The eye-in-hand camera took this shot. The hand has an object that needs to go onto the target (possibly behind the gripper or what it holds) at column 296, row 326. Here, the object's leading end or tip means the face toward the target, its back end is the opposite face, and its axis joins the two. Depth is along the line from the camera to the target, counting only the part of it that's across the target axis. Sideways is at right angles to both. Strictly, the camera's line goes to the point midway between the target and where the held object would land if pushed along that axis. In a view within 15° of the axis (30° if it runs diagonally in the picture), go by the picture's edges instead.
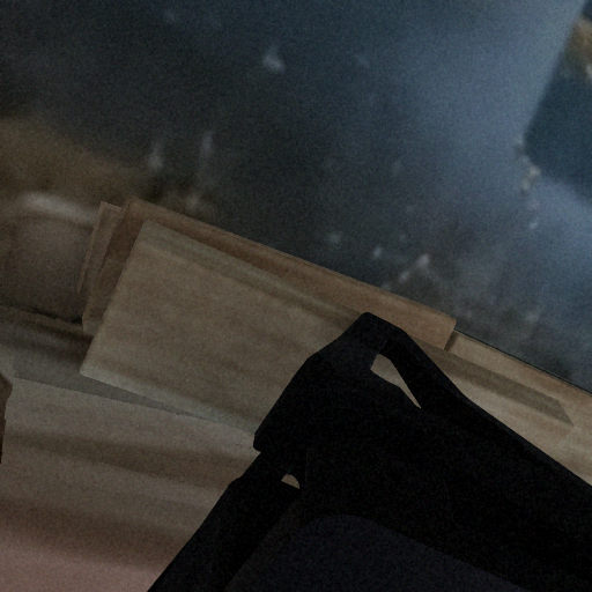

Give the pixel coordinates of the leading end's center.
(337, 374)
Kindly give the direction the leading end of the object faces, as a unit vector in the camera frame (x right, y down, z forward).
[-0.05, -0.52, 0.85]
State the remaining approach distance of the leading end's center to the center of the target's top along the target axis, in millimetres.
41.4 mm
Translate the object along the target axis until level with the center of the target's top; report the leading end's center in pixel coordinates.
(291, 328)
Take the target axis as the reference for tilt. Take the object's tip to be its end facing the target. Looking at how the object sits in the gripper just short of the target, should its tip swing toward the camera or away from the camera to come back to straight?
Its tip should swing 3° toward the camera.
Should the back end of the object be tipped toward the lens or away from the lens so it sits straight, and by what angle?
Away from the lens, 3°
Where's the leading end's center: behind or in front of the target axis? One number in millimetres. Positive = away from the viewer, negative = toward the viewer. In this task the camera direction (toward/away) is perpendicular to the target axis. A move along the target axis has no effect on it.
-0.9
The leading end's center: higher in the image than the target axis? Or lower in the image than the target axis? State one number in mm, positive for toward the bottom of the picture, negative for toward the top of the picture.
2.1
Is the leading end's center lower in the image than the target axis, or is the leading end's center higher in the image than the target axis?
Lower
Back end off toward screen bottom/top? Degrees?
Toward screen bottom, 22°
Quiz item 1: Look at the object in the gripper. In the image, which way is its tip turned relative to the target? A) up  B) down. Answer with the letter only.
A
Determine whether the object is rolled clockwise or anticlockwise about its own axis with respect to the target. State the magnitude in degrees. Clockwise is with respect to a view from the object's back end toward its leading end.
Clockwise, 1 degree
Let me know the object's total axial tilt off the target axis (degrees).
22 degrees
